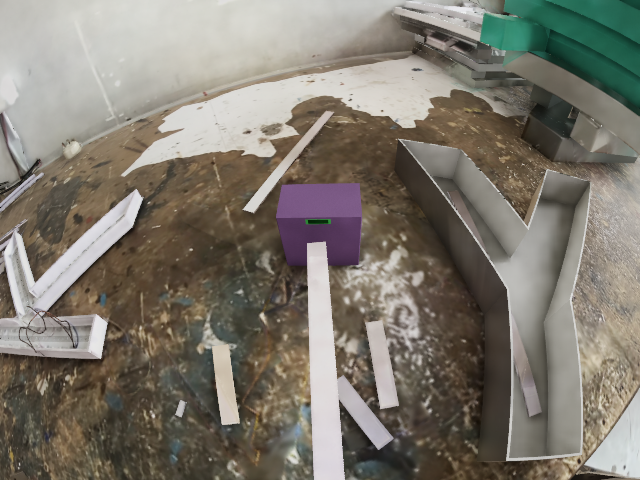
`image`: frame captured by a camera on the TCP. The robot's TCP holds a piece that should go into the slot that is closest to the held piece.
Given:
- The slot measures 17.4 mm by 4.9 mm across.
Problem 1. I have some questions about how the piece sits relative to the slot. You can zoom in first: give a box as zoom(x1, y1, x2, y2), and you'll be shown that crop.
zoom(260, 200, 380, 320)
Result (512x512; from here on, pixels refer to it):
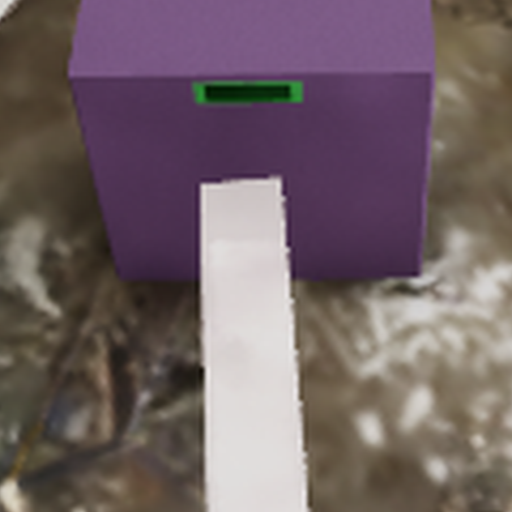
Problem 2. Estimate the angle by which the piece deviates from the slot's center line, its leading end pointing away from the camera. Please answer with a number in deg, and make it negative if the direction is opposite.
9
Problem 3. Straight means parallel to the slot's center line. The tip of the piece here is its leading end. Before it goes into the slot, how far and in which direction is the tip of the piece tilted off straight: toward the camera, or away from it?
9° away from the camera
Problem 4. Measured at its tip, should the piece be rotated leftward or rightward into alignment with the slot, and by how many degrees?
Rightward, 4°
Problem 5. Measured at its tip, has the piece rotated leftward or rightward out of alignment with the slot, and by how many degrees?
Leftward, 4°
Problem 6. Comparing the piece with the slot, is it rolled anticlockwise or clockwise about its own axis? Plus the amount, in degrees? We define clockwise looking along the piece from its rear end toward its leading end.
Anticlockwise, 2°
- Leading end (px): x=241, y=186
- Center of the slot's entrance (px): x=248, y=92
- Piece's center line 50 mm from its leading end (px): x=251, y=394
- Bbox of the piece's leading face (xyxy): [200, 177, 281, 195]
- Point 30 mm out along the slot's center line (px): x=241, y=212
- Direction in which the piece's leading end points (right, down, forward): [-0.04, -0.67, 0.74]
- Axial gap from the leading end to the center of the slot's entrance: 22.0 mm
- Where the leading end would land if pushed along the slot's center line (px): x=245, y=100
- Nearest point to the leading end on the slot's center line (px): x=243, y=179
